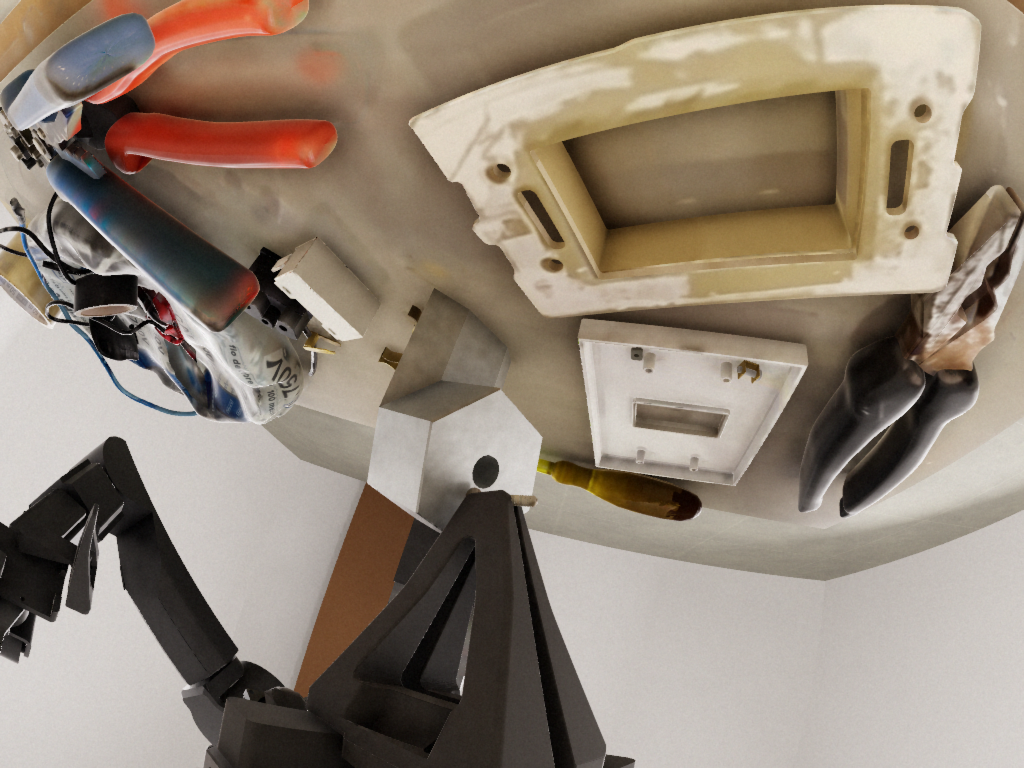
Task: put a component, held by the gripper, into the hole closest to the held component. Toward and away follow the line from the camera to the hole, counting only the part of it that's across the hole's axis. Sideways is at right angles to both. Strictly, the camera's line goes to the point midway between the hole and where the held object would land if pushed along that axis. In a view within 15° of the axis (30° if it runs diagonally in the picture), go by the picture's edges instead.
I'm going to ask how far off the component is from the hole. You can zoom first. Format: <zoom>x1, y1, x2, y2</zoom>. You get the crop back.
<zoom>380, 450, 520, 590</zoom>
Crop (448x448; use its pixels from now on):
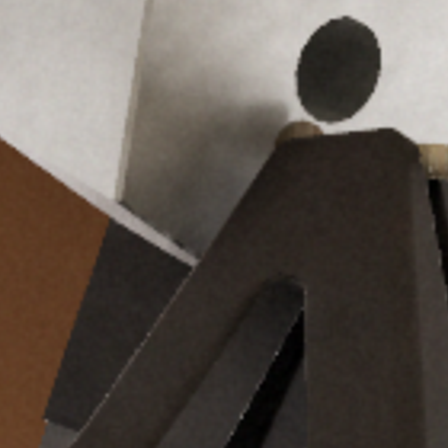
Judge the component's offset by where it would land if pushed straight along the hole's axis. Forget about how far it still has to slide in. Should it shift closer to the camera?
No
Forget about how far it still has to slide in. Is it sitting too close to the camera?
Yes
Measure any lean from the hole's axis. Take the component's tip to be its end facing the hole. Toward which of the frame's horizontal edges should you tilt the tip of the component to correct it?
Toward the top edge
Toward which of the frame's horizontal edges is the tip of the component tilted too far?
Toward the bottom edge
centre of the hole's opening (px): (339, 70)
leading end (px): (291, 152)
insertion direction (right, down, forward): [-0.67, -0.08, 0.74]
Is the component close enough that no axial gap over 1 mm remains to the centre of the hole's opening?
yes
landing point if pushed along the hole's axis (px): (285, 150)
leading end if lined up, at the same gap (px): (345, 72)
